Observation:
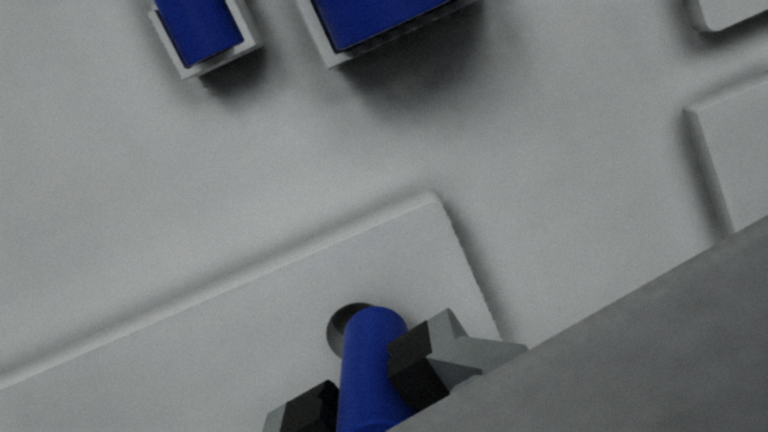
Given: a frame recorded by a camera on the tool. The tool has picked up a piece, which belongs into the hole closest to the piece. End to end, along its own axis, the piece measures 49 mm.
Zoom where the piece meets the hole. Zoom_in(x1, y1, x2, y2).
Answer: zoom_in(280, 200, 500, 420)
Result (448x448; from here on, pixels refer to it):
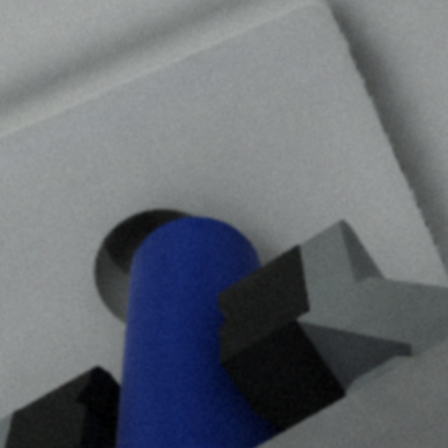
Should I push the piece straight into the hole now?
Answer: Not yet. Shift the piece 4.0 mm left and 2.7 mm away from the camera. Then slide it straight in.
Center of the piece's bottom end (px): (196, 276)
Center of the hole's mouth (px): (163, 273)
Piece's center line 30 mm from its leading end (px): (199, 411)
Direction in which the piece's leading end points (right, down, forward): [-0.02, -0.27, 0.96]
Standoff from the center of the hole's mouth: 6.3 mm
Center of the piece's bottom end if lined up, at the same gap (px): (161, 296)
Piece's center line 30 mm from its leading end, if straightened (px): (197, 409)
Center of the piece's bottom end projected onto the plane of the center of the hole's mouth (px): (195, 253)
